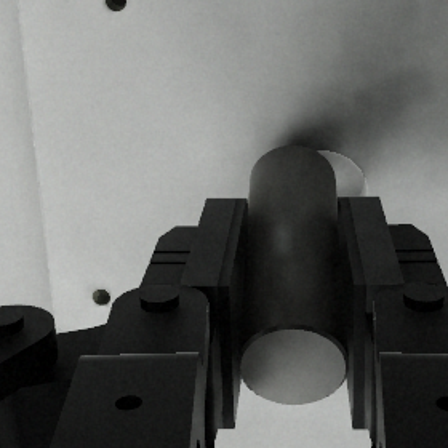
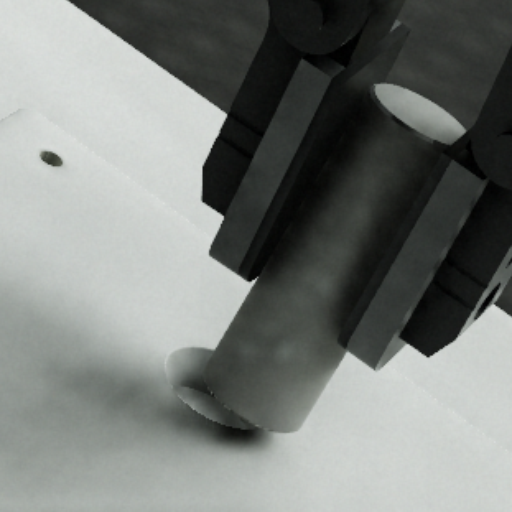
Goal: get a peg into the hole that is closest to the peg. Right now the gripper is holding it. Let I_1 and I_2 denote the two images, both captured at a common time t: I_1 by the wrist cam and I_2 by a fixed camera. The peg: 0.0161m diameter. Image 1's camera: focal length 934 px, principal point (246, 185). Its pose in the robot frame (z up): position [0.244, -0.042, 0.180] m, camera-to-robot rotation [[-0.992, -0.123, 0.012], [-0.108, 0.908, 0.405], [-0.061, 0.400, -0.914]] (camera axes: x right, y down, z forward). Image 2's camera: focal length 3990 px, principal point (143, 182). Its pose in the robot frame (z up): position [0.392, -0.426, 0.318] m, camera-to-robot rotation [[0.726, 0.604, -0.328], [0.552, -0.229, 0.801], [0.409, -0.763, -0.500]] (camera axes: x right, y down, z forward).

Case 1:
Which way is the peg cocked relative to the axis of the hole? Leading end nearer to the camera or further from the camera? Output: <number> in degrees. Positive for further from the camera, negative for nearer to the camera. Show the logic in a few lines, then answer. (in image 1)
If it were straight, the peg would be seen about 23° from end-on
It's seen about 33° from end-on
Its tail end leans 33 - 23 = 10° further from the camera, so its leading end points nearer to the camera
Final answer: -10
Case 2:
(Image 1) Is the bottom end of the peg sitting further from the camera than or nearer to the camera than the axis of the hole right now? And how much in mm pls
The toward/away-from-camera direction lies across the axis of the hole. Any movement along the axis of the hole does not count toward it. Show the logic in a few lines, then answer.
Image 1: leading end at (292, 180), hole at (322, 193)
Image 2: leading end at (250, 400), hole at (220, 386)
Let g be the gap along the axis, d the offset away from image 1's camera, and s the offset to the right in image 1
s ≈ -5.6 mm
In image 1 it looks -2.5 mm out along the axis: 0.41 g + 0.91 d + 0.03 s = -2.5
In image 2 it looks 0.4 mm out along the axis: 0.85 g + 0.52 d + 0.11 s = 0.4
Solving: g = 3.8 mm, d = -4.3 mm
Final answer: 4.3 mm nearer
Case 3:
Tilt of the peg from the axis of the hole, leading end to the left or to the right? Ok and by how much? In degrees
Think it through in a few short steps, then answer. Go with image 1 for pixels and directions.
Leading end at (292, 180)
30 mm back along its center line: (292, 282)
If it were straight, that would be at (289, 255)
The difference has a component of 2.7 px to the right
At about 6.27 px/mm, that's 2.7 / 6.27 = 0.4 mm
Its tail end leans asin(0.4 / 30) = 1° that way, so its leading end points to the left
Final answer: 1° left
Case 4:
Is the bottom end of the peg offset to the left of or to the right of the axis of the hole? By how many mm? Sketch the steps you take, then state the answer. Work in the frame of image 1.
Leading end at (292, 180), hole at (322, 193)
Gap along the axis ≈ 3.8 mm
Pushed straight in, it lands at (292, 172)
Its miss has a component of 29.4 px to the left
Scale that way ≈ 5.22 px/mm
Offset = 29.4 / 5.22 = 5.6 mm
Final answer: 5.6 mm left
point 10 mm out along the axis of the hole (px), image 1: (323, 215)
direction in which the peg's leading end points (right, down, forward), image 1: [0.04, -0.55, 0.83]
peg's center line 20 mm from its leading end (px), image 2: (319, 286)
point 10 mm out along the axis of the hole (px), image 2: (250, 334)
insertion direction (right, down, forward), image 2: [-0.41, 0.76, 0.50]
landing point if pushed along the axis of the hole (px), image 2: (239, 420)
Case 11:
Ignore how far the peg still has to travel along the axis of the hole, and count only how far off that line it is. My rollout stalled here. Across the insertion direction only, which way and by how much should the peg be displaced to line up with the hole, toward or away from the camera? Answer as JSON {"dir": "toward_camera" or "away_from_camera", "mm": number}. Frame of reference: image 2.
{"dir": "away_from_camera", "mm": 5.3}
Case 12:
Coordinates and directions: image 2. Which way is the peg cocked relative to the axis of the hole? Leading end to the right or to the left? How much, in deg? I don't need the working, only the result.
1° left
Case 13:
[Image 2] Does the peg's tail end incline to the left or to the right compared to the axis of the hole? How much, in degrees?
1° right
